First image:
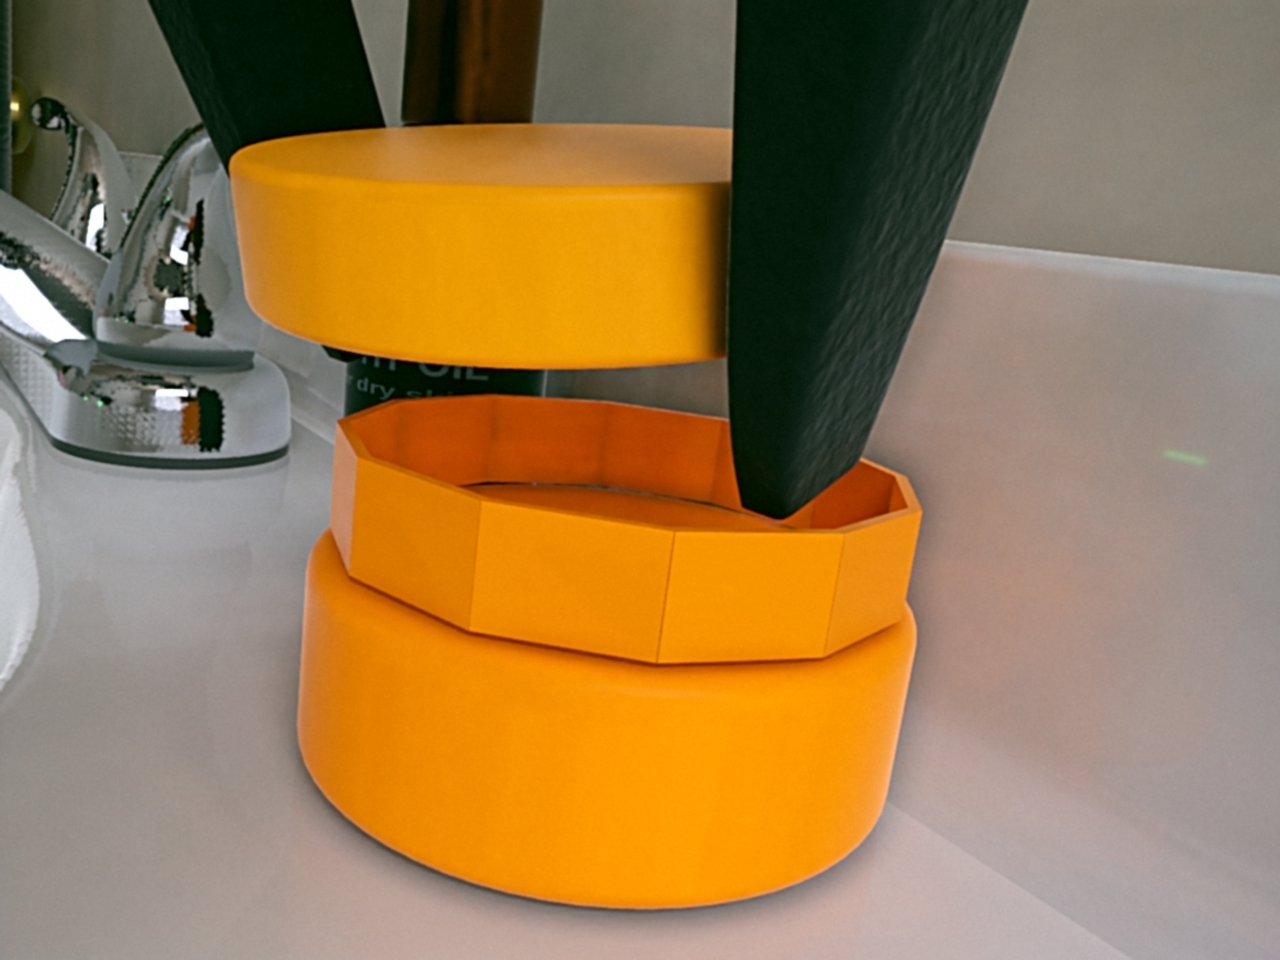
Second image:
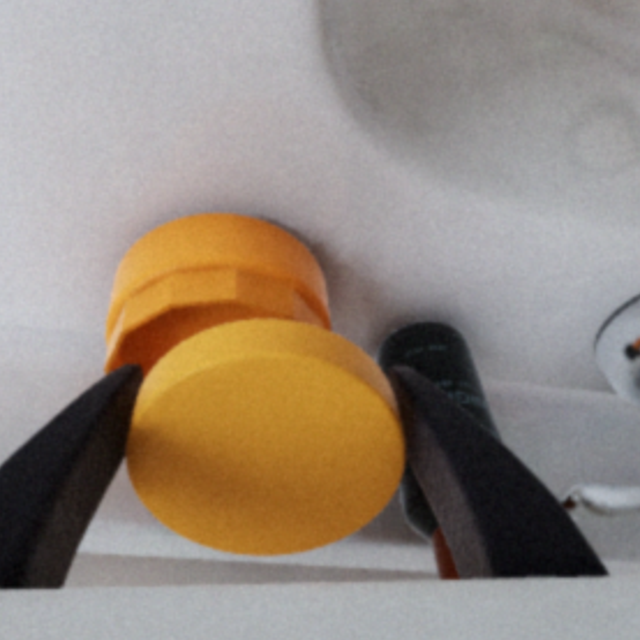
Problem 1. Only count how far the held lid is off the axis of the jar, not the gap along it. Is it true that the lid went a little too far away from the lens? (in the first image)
Yes
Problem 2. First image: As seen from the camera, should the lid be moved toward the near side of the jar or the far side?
near
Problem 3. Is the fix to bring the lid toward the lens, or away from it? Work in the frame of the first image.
Toward the lens, 9.7 mm.
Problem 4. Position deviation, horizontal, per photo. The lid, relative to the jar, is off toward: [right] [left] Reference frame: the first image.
Left
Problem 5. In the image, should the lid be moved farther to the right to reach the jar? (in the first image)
Yes
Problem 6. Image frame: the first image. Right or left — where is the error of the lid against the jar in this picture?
Left
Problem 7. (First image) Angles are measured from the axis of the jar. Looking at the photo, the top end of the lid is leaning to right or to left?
left
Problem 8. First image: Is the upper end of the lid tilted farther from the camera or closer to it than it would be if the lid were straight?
closer
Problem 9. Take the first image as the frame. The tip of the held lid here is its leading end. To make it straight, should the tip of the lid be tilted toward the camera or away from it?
The tip should be tilted 9° toward the camera.
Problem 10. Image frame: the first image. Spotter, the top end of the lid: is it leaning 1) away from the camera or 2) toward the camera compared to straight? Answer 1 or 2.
2
